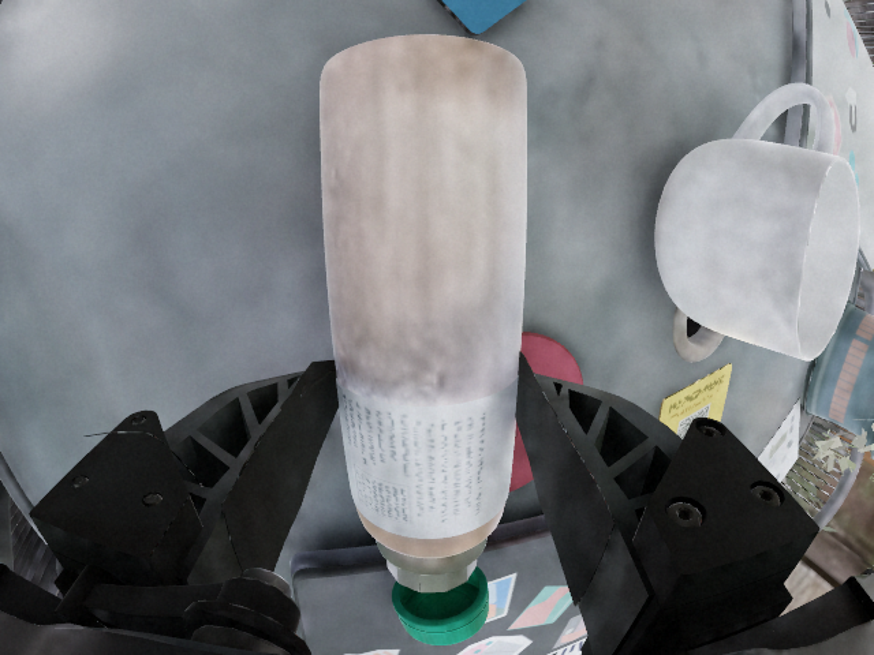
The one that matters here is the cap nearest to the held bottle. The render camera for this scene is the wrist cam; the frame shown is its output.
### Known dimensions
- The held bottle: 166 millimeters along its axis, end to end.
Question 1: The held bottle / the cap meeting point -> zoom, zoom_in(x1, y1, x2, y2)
zoom_in(140, 165, 630, 655)
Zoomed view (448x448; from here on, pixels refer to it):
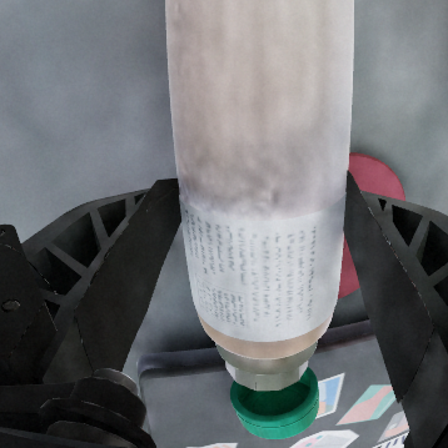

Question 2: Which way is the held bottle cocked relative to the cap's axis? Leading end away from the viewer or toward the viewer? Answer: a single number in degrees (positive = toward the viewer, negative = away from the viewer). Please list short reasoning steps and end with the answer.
If it were straight, the held bottle would be seen about 45° from end-on
It's seen about 40° from end-on
Its rear end leans 45 - 40 = 5° toward the viewer, so its leading end points away from the viewer
=> -5

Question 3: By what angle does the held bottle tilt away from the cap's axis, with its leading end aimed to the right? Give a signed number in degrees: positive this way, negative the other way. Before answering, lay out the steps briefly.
Leading end at [266, 359]
50 mm back along its center line: [264, 268]
If it were straight, that would be at [244, 265]
The difference has a component of 18.7 px to the right
At about 2.8 px/mm, that's 18.7 / 2.8 = 6.7 mm
Its rear end leans asin(6.7 / 50) = 8° that way, so its leading end points to the left
=> -8

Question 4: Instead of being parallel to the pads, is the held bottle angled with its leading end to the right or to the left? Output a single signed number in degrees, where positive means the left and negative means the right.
-1
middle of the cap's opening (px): [273, 387]
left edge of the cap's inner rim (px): [236, 395]
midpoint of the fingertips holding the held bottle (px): [262, 178]
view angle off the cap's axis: 40°
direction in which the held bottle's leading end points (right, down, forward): [0.01, 0.95, 0.31]
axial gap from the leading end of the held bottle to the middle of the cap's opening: 19.7 mm
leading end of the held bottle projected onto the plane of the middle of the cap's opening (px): [273, 387]
